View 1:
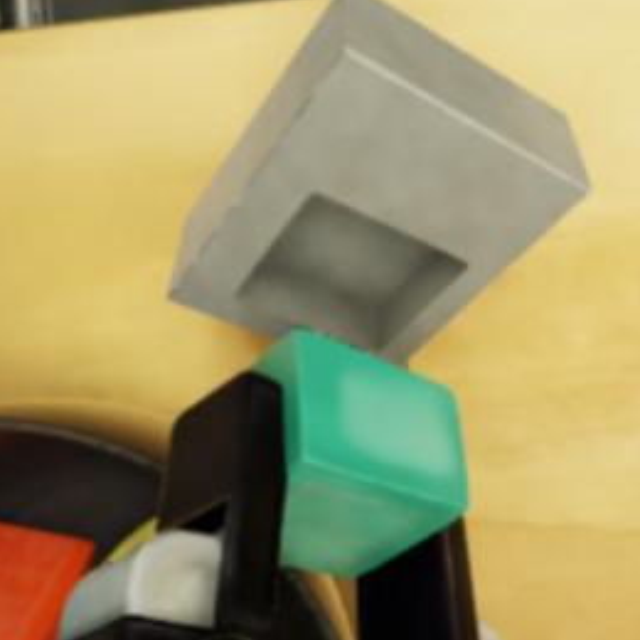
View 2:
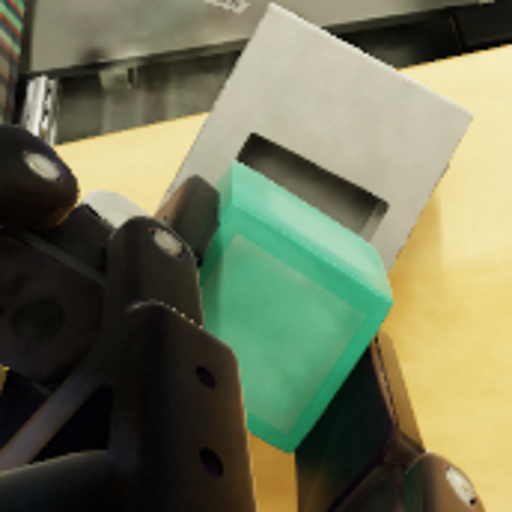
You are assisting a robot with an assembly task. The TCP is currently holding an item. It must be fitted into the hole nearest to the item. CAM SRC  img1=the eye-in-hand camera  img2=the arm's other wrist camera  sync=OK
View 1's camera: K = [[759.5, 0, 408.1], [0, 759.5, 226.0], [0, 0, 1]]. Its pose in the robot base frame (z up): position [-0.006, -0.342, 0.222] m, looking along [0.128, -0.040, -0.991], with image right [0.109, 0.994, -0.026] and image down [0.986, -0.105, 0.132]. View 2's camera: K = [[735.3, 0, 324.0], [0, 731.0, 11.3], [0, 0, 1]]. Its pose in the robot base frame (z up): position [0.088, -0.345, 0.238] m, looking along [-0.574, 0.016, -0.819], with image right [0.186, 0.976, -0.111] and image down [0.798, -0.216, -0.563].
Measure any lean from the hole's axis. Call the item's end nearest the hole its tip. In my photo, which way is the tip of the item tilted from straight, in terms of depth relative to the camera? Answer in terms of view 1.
Toward the camera
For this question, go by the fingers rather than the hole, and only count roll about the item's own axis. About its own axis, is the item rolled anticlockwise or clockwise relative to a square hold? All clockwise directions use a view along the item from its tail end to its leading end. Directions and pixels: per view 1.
anticlockwise
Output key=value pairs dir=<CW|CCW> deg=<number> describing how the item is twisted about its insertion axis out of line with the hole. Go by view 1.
dir=CW deg=6
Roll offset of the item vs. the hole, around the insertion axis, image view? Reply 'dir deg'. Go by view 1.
cw 6
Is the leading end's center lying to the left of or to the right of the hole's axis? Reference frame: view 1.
left
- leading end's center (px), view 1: [325, 400]
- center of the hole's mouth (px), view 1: [348, 280]
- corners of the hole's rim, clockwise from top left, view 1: [313, 188], [471, 264], [377, 354], [228, 297]
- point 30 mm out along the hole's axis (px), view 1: [347, 396]
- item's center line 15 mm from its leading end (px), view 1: [325, 477]
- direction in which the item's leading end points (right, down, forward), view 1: [-0.07, -0.71, 0.70]
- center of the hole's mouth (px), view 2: [286, 231]
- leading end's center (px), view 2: [261, 270]
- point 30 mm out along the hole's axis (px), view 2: [282, 275]
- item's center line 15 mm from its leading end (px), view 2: [258, 303]
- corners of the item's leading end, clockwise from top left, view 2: [235, 154], [379, 248], [286, 382], [141, 291]
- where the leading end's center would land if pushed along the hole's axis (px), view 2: [269, 224]
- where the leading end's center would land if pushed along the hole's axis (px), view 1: [330, 274]
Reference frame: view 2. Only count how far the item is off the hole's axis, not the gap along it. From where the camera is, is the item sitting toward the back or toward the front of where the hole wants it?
front
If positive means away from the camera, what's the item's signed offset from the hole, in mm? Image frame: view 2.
-1 mm
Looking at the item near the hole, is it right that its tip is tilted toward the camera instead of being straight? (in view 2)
Yes
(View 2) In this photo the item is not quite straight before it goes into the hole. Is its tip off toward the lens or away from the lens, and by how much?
Toward the lens, 3°
